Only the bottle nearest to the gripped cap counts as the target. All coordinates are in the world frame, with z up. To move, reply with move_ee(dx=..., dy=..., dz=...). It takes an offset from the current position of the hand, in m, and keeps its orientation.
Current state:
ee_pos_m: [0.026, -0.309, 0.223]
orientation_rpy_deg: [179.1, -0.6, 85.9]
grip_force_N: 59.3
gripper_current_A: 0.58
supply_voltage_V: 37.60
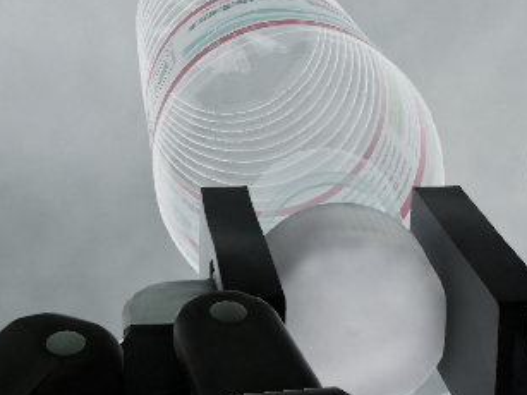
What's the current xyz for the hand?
[0.026, -0.309, 0.223]
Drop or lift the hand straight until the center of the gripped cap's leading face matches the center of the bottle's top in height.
move_ee(dx=0.000, dy=0.000, dz=-0.041)
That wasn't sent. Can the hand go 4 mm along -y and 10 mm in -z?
move_ee(dx=0.000, dy=-0.004, dz=-0.010)
